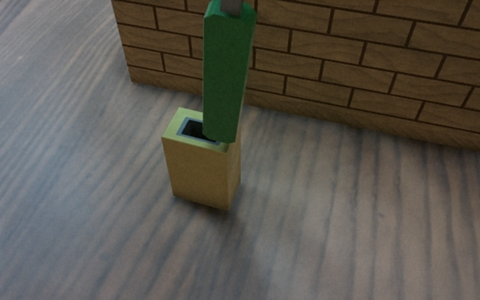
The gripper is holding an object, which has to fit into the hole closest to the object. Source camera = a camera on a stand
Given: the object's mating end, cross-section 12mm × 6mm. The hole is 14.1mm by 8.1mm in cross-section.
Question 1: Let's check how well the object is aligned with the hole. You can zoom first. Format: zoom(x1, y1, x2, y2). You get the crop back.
zoom(100, 30, 280, 210)
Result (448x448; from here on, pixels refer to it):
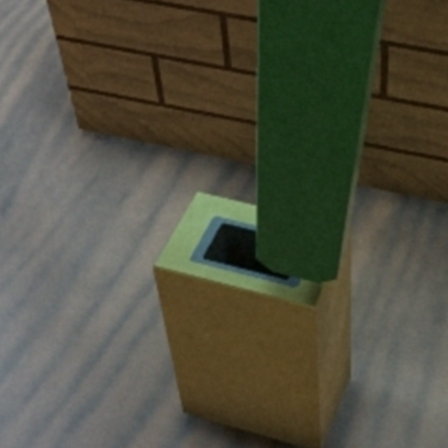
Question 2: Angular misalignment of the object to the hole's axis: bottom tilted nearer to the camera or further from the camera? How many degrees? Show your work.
If it were straight, the object would be seen about 42° from end-on
It's seen about 29° from end-on
Its rear end leans 42 - 29 = 13° nearer to the camera, so its bottom points further from the camera
Final answer: Further, 13°
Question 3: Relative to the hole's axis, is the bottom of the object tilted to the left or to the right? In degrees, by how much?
Left, 3°
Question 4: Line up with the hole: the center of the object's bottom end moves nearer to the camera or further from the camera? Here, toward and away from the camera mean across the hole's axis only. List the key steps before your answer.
Bottom at (300, 260), hole at (254, 250)
Gap along the axis ≈ 5.5 mm
Pushed straight in, it lands at (301, 285)
Its miss has a component of 37.6 px nearer to the camera
Scale that way ≈ 4.96 px/mm
Offset = 37.6 / 4.96 = 7.6 mm
Final answer: Further
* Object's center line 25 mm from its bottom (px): (309, 165)
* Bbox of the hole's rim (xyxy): [201, 222, 306, 280]
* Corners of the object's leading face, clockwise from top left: (273, 235), (339, 251), (328, 287), (261, 269)
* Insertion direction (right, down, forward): [0.00, 0.64, 0.77]
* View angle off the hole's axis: 42°
